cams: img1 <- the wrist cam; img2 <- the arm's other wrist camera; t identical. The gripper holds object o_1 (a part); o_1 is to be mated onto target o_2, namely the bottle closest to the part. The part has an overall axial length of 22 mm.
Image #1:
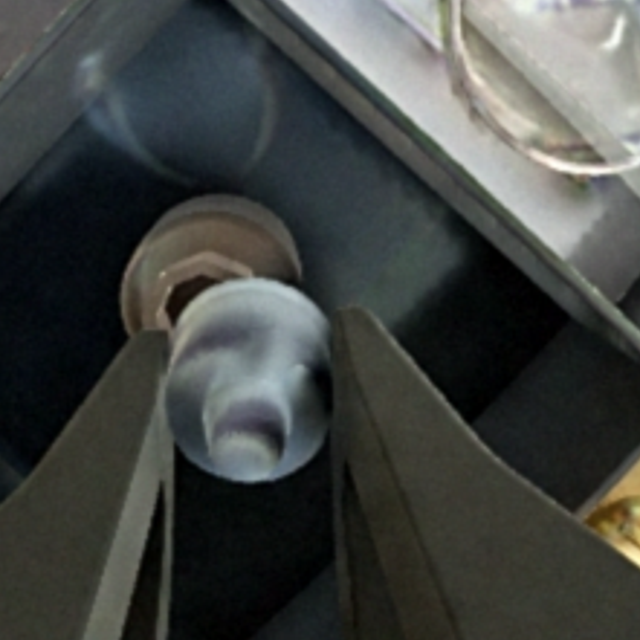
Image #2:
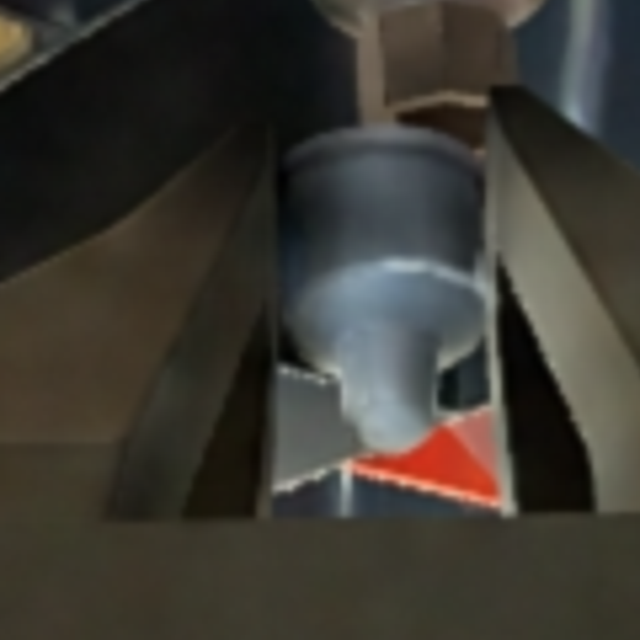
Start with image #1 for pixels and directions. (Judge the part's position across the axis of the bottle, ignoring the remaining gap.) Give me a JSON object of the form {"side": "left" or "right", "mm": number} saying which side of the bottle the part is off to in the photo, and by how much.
{"side": "right", "mm": 5.6}
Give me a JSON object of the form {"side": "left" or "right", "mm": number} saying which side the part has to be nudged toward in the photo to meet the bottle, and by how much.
{"side": "left", "mm": 5.6}
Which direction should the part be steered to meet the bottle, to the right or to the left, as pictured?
It should be steered to the left.
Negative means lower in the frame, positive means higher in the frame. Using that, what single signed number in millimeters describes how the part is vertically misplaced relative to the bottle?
-2.6 mm
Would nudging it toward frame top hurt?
No
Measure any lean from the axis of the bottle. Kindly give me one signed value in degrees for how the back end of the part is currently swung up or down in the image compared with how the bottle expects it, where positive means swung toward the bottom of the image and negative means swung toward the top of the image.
+10°
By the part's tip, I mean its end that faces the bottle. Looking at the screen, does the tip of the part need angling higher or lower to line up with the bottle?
Lower
